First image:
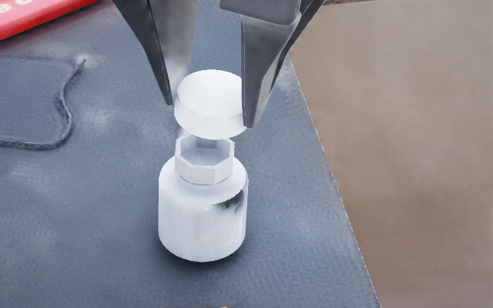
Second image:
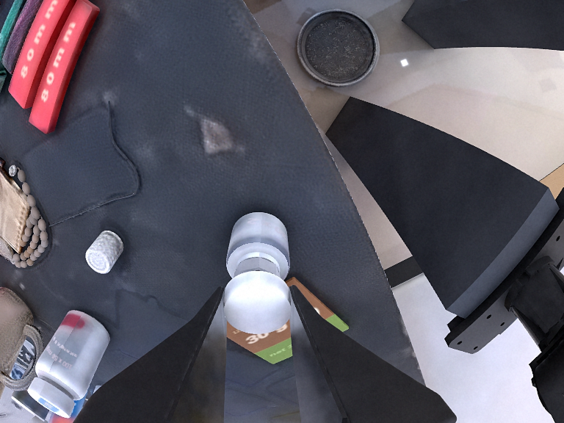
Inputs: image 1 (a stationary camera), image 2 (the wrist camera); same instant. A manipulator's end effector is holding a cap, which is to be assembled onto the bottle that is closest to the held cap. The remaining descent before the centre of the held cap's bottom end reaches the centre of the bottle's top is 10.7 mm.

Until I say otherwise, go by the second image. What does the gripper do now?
Tilt the cap's back end 3.3° left and 2.1° away from the camera, pivoting on its leading end. Shift the cap 5 mm away from the camera. Then slide it straight on.
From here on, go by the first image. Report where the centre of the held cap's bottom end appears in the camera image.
(212, 117)
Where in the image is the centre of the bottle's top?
(204, 148)
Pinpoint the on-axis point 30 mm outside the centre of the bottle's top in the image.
(206, 82)
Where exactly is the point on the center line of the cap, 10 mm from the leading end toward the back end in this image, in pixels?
(215, 94)
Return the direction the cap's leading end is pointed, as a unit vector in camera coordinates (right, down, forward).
[-0.10, 0.75, 0.65]
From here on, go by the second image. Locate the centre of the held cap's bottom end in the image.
(256, 294)
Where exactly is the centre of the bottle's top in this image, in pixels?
(256, 285)
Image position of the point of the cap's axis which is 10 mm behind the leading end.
(257, 311)
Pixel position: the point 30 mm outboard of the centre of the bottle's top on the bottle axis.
(253, 338)
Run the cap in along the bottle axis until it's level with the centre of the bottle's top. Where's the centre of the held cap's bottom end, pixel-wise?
(258, 277)
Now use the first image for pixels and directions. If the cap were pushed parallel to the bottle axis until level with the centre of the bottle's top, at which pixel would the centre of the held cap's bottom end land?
(211, 140)
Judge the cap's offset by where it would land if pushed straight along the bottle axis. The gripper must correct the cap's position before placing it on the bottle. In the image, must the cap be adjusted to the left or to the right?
To the left
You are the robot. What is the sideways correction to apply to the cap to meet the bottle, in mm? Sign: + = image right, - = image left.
-2 mm
